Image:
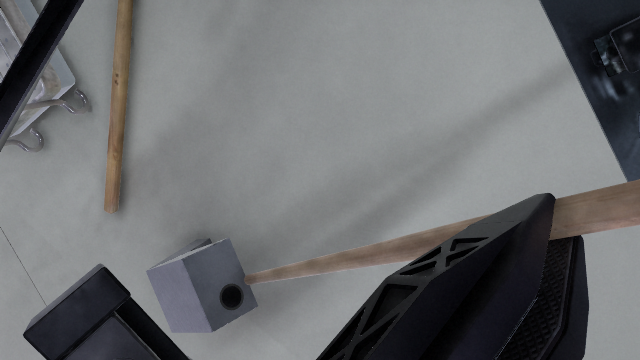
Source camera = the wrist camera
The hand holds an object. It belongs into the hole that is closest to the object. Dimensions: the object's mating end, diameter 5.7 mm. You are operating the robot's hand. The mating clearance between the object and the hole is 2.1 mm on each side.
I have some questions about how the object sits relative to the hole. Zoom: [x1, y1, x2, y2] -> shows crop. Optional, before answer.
[200, 230, 300, 330]
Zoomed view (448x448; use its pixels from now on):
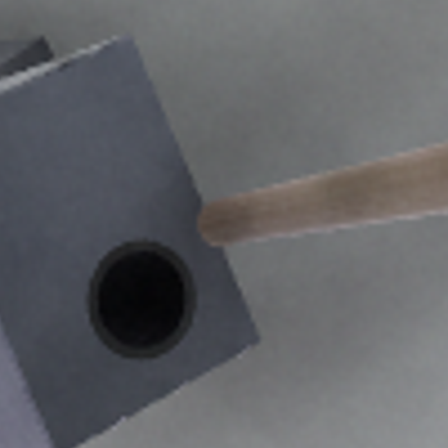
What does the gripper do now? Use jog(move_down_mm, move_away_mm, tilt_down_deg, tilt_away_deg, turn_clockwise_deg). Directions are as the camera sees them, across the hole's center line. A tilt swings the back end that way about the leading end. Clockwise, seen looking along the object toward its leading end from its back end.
jog(6.6, -7.3, 0, 0, 0)
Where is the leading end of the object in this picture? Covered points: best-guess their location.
[217, 223]
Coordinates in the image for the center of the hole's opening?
[142, 299]
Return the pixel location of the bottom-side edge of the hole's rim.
[148, 347]
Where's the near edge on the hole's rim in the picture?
[98, 306]
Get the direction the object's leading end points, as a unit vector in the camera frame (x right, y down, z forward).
[-0.55, 0.24, 0.80]
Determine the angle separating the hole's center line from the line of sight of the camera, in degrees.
24
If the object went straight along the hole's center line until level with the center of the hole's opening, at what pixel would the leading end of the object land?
[197, 226]
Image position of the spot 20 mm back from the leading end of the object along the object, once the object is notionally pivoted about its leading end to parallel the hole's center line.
[307, 206]
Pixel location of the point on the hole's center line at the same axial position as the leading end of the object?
[161, 296]
